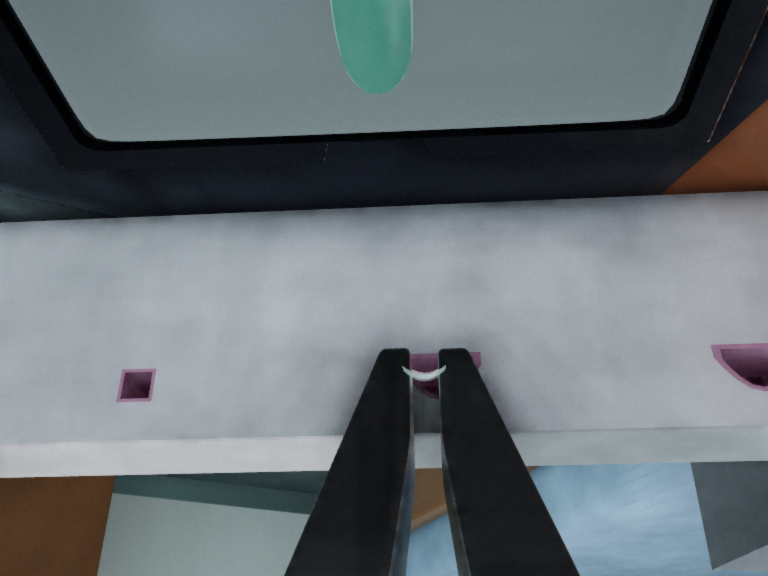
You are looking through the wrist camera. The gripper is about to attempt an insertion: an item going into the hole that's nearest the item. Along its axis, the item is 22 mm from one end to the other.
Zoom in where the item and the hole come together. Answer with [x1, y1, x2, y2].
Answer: [330, 230, 530, 430]
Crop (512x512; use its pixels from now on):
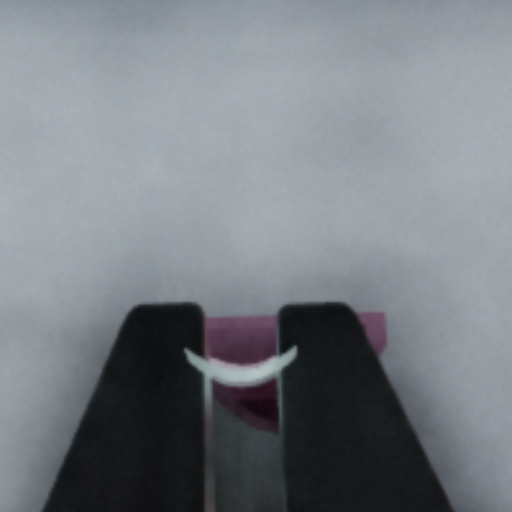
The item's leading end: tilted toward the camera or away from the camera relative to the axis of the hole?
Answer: Away
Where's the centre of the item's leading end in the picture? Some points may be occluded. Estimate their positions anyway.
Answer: [245, 366]
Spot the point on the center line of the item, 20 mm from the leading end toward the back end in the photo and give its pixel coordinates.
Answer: [241, 370]
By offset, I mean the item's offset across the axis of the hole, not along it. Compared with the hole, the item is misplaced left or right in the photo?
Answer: Left
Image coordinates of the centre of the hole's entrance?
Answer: [283, 374]
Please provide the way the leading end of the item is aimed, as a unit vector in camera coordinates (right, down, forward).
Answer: [0.06, 0.10, 0.99]
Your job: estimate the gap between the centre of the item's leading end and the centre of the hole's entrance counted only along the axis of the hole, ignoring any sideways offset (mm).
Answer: 1.1 mm
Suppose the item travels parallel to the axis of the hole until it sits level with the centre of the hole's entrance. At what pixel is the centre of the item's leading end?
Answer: [245, 374]
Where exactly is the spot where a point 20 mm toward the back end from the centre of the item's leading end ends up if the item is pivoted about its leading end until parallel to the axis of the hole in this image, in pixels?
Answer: [237, 207]
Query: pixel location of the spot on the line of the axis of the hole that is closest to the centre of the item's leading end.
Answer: [283, 367]
